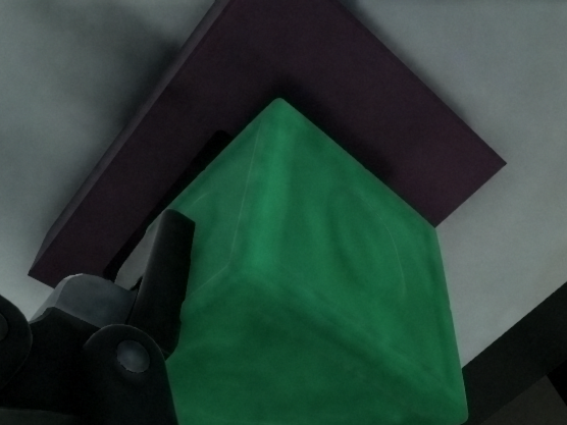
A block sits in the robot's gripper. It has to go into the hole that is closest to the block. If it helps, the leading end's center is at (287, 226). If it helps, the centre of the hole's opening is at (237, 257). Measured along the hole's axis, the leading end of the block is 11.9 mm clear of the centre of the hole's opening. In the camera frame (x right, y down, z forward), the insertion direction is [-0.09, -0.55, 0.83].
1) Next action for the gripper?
Swing the block's rear end 12° right and 8° to the near side, pivoting on its leading end. Move the block 14.7 mm left and 15.9 mm to the far side. Then slide it straight in.
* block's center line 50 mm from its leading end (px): (267, 396)
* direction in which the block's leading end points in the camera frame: [0.10, -0.67, 0.73]
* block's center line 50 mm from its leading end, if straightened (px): (319, 370)
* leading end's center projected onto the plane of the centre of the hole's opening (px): (282, 204)
